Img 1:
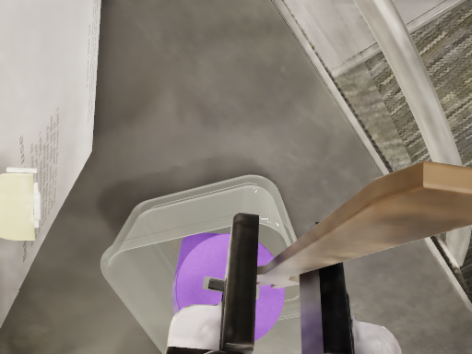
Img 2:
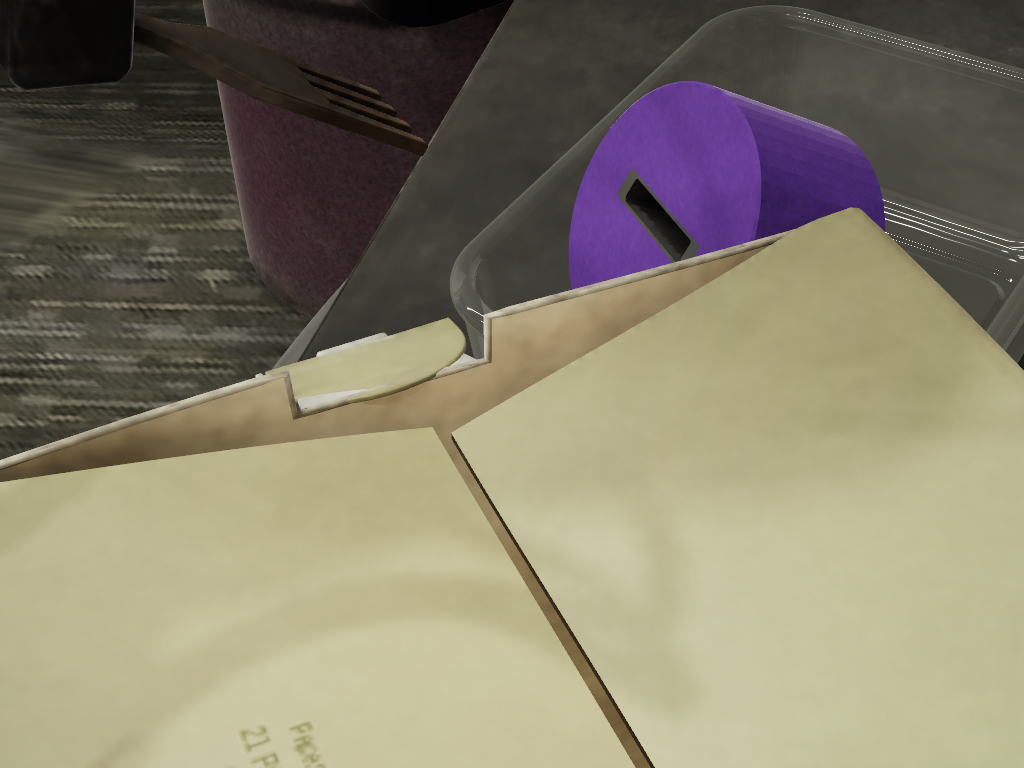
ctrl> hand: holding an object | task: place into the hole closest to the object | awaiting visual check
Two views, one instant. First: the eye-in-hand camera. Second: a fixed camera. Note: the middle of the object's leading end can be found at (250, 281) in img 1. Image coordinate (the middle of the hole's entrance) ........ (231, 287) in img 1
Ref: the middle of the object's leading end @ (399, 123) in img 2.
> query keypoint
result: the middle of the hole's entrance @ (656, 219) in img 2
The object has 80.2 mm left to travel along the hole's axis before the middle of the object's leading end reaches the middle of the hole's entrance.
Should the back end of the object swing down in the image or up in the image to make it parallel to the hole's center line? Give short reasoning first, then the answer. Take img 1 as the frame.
Leading end at (250, 281)
50 mm back along its center line: (269, 273)
If it were straight, that would be at (281, 263)
The difference has a component of 10.0 px down in the image
At about 2.92 px/mm, that's 10.0 / 2.92 = 3.4 mm
Its back end leans asin(3.4 / 50) = 4° that way, so its leading end points up in the image
Answer: up

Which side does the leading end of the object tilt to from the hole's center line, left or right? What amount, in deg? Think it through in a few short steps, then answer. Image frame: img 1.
Leading end at (250, 281)
50 mm back along its center line: (269, 273)
If it were straight, that would be at (281, 263)
The difference has a component of 12.2 px left
At about 2.8 px/mm, that's 12.2 / 2.8 = 4.4 mm
Its back end leans asin(4.4 / 50) = 5° that way, so its leading end points right
Answer: right, 5°

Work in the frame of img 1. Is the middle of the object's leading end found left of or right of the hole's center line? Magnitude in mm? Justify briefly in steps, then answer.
Leading end at (250, 281), hole at (231, 287)
Gap along the axis ≈ 80.2 mm
Pushed straight in, it lands at (222, 298)
Its miss has a component of 9.2 px left
Scale that way ≈ 1.6 px/mm
Offset = 9.2 / 1.6 = 5.7 mm
Answer: left, 5.7 mm

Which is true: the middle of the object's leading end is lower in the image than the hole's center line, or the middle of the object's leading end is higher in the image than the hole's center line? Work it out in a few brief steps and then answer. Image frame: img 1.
Leading end at (250, 281), hole at (231, 287)
Gap along the axis ≈ 80.2 mm
Pushed straight in, it lands at (222, 298)
Its miss has a component of 10.9 px down in the image
Scale that way ≈ 1.67 px/mm
Offset = 10.9 / 1.67 = 6.5 mm
Answer: lower

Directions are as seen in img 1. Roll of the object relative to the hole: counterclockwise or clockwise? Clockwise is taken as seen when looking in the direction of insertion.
counterclockwise

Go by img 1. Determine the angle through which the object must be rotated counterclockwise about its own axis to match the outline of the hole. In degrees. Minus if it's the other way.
-3
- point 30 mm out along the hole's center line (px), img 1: (241, 281)
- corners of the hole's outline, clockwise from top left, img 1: (209, 277), (254, 286), (253, 297), (207, 288)
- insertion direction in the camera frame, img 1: [-0.19, 0.34, 0.92]
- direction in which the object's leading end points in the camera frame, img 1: [-0.10, 0.28, 0.96]
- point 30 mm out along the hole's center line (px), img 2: (560, 192)
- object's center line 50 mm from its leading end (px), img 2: (195, 50)
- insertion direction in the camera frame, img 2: [0.80, 0.15, 0.59]
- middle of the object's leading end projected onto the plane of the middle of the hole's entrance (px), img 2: (680, 204)

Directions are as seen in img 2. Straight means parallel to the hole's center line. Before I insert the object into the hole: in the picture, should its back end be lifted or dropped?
Dropped

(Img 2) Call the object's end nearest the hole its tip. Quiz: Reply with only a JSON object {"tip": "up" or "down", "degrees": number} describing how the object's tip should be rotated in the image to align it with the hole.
{"tip": "up", "degrees": 3}
